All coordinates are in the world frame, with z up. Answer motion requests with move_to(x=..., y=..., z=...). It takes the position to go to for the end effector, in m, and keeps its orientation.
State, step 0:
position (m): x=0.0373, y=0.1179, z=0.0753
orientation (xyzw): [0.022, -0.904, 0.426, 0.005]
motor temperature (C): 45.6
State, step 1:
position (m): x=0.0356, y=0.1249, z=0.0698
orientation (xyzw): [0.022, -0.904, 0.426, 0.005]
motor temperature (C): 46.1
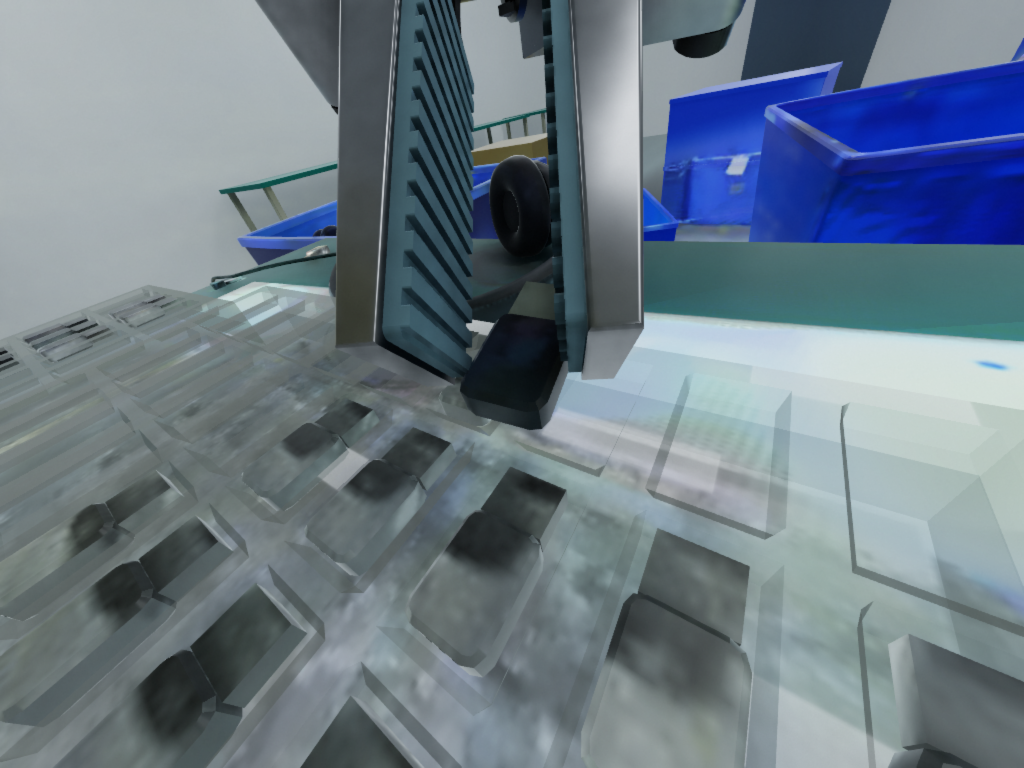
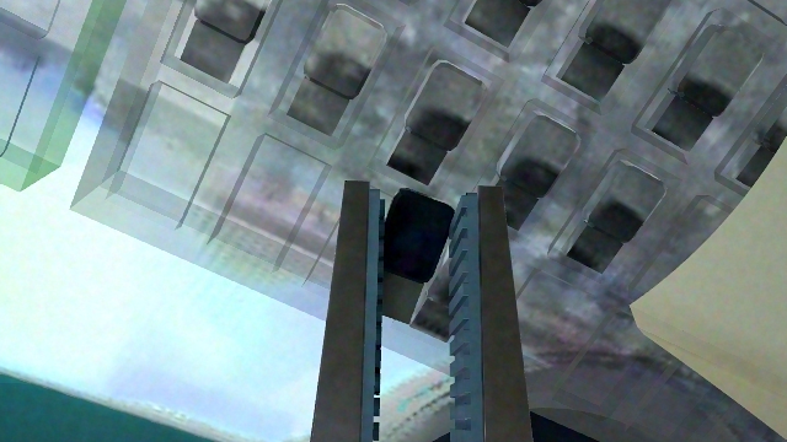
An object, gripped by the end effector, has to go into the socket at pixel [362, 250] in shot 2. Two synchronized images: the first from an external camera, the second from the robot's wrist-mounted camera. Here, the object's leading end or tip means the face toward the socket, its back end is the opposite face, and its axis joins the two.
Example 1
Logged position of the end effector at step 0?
x=0.0373, y=0.1179, z=0.0753
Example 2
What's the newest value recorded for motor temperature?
46.1 C
